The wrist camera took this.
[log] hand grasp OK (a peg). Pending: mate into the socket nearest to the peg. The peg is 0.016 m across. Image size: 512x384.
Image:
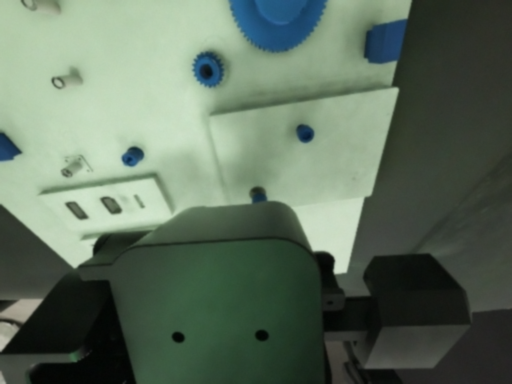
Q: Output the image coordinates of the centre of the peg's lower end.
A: [259, 198]
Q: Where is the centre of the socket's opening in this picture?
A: [257, 193]
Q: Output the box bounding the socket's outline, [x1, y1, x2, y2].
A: [249, 186, 266, 200]
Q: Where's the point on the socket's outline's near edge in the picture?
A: [256, 186]
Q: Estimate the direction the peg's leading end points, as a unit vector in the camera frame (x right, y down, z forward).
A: [0.02, -0.64, 0.77]
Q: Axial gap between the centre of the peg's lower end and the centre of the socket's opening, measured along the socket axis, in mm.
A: 3.3 mm
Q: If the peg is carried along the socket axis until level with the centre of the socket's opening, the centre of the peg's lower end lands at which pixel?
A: [259, 196]
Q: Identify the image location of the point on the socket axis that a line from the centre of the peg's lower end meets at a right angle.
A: [257, 195]
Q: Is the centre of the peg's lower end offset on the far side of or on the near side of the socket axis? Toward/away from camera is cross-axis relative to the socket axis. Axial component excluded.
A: far side
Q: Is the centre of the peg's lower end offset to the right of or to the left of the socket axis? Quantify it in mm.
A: 1.3 mm right
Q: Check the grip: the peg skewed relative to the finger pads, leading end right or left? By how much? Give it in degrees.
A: Hard to tell from this view: somewhere between 27° left and 31° right. A closer look or another angle would help.
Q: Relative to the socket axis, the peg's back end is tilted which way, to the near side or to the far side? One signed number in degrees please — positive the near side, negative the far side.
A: -4
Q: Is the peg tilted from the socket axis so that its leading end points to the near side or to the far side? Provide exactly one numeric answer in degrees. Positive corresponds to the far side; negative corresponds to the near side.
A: -4
